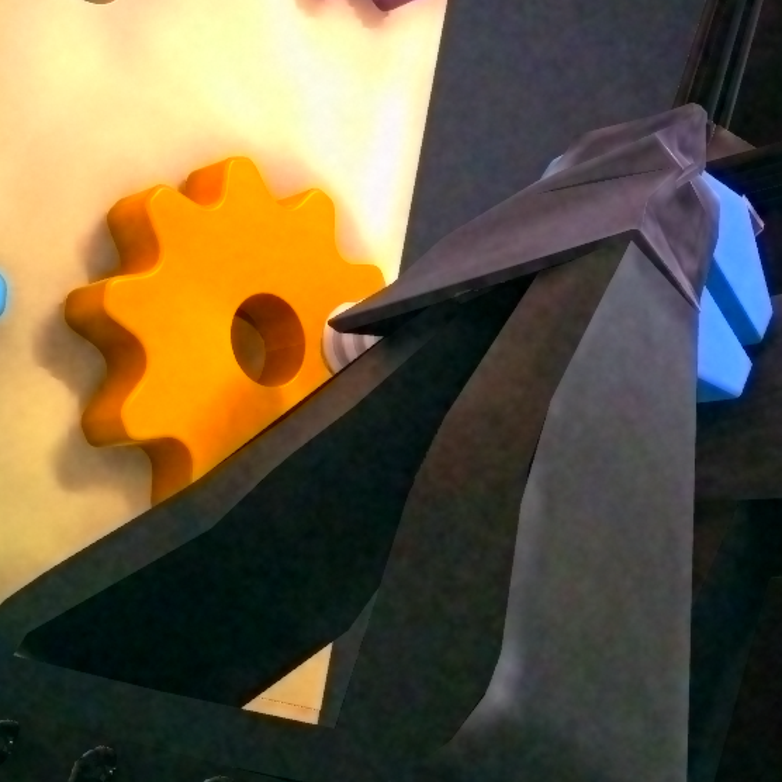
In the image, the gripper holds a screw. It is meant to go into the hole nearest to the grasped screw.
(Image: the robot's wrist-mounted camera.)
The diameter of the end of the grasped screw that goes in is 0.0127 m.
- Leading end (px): (345,341)
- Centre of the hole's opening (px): (269,339)
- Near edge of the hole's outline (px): (232,347)
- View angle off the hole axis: 41°
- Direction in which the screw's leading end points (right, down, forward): [-0.77, 0.16, 0.62]
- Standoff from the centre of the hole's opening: 0.012 m
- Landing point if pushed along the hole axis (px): (287,354)

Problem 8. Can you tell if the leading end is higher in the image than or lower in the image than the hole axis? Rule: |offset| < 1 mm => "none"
Lower

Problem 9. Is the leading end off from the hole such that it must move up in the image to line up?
Yes

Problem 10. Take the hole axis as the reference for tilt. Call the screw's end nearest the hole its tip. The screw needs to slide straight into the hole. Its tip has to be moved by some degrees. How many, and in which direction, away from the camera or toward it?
2 degrees, toward the camera.

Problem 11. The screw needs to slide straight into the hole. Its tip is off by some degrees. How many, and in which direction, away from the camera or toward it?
2 degrees, away from the camera.

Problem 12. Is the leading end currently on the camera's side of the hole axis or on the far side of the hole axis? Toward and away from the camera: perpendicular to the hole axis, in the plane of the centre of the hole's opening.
Far side

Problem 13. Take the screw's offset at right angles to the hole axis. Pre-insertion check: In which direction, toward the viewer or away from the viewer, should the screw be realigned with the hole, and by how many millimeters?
Toward the viewer, 3 mm

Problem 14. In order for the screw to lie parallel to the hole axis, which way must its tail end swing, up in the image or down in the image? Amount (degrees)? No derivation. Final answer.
Up, 1°

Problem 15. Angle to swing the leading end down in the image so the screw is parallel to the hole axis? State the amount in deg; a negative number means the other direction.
+1
